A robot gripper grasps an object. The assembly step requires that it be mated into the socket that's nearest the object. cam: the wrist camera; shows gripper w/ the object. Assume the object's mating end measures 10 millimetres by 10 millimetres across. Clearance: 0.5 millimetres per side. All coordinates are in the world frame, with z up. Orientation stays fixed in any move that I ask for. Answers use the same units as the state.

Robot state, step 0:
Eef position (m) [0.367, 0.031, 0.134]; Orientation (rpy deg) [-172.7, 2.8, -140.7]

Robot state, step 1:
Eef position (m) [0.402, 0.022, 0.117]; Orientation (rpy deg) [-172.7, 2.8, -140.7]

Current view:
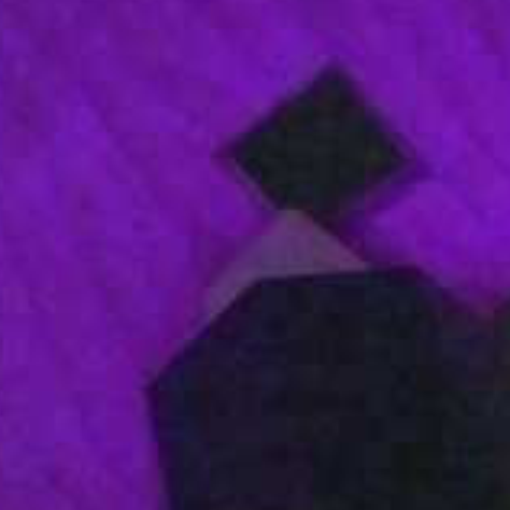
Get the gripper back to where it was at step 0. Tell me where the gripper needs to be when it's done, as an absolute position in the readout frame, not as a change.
[0.367, 0.031, 0.134]
